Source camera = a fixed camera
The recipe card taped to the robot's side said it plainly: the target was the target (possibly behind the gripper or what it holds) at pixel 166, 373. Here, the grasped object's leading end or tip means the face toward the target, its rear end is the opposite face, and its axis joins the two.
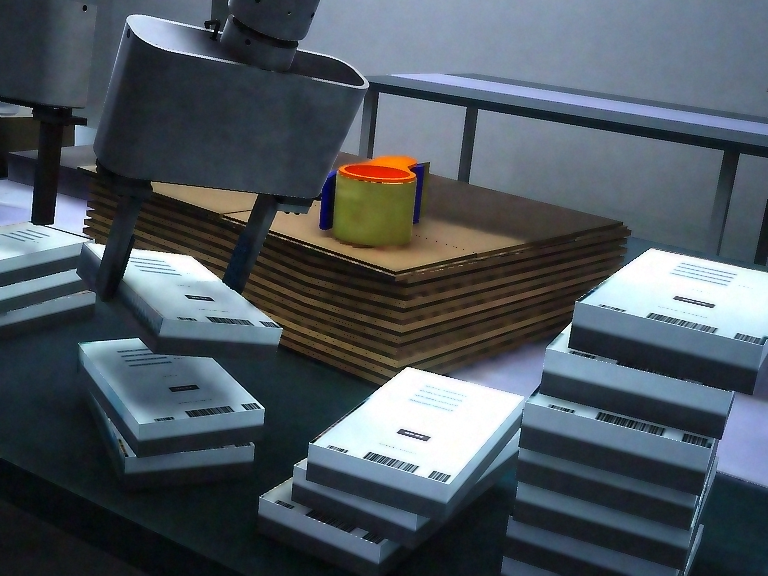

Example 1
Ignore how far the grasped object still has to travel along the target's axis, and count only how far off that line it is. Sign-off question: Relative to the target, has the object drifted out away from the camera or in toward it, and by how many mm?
In toward the camera, 3.4 mm
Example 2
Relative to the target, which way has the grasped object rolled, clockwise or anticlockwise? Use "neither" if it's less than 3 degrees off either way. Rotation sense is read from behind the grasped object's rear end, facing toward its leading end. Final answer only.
Anticlockwise
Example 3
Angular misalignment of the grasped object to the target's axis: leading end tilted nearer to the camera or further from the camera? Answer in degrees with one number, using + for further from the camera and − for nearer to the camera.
-1.3
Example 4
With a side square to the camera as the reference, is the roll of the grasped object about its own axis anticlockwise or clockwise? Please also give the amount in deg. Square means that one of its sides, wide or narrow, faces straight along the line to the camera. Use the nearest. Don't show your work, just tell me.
Anticlockwise, 27.3 degrees
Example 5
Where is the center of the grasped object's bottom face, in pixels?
(170, 315)
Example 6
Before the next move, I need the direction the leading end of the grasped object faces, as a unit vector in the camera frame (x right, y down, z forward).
[-0.28, 0.93, 0.22]
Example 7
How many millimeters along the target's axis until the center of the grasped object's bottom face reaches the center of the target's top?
45.7 mm
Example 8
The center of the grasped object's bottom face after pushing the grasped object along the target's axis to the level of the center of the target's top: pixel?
(167, 375)
